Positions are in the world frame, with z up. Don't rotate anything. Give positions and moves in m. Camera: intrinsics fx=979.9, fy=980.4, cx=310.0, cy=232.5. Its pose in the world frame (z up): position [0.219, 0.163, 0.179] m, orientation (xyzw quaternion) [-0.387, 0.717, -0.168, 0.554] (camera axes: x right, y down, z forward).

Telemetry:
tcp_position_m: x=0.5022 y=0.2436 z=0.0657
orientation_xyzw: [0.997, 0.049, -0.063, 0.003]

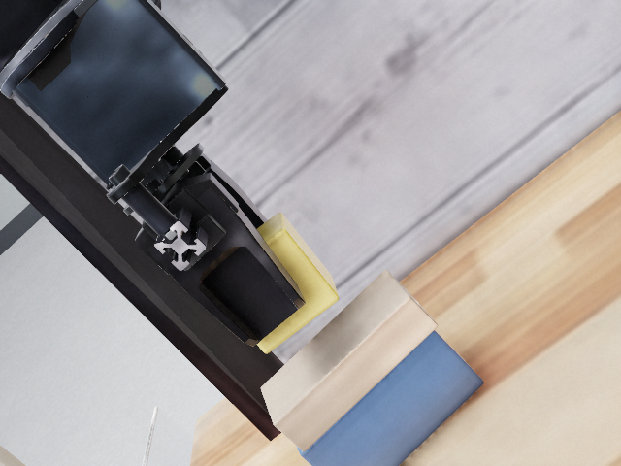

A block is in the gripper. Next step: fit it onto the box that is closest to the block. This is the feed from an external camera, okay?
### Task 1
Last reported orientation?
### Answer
[0.997, 0.049, -0.063, 0.003]
